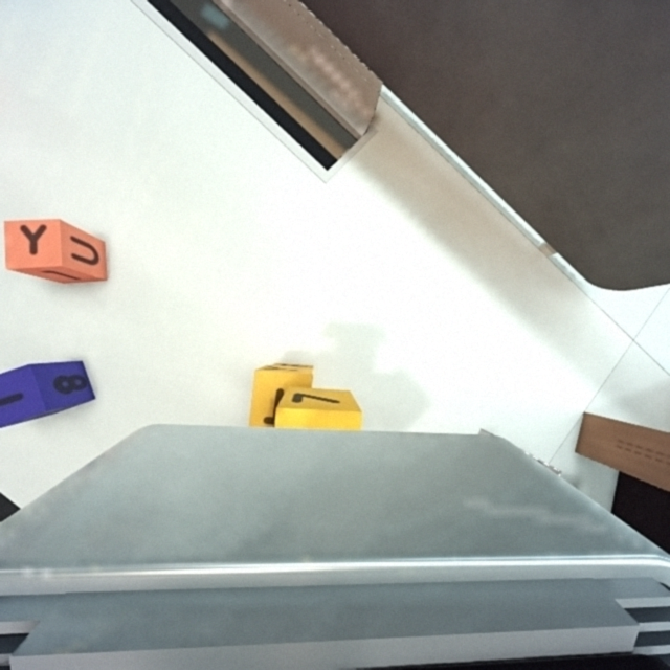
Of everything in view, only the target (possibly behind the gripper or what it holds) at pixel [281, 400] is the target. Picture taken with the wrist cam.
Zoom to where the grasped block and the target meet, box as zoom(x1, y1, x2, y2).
zoom(180, 300, 420, 540)
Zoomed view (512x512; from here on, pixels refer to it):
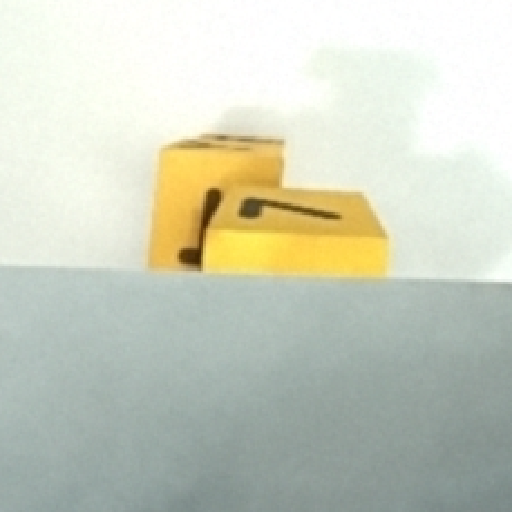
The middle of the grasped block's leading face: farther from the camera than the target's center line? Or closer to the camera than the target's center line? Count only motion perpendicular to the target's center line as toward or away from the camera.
Farther
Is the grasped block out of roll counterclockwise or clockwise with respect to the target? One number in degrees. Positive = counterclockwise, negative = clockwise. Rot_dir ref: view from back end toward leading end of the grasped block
1
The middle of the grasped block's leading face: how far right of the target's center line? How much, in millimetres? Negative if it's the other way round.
32.3
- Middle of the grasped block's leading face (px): [292, 254]
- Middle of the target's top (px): [215, 214]
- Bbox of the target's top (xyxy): [145, 147, 283, 280]
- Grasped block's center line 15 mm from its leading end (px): [292, 271]
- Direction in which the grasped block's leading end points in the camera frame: [-0.08, 0.00, 1.00]
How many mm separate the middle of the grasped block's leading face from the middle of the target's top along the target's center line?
Can't tell exactly from this far: probably 3 to 24 mm. A closer look would settle it.
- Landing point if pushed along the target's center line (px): [291, 240]
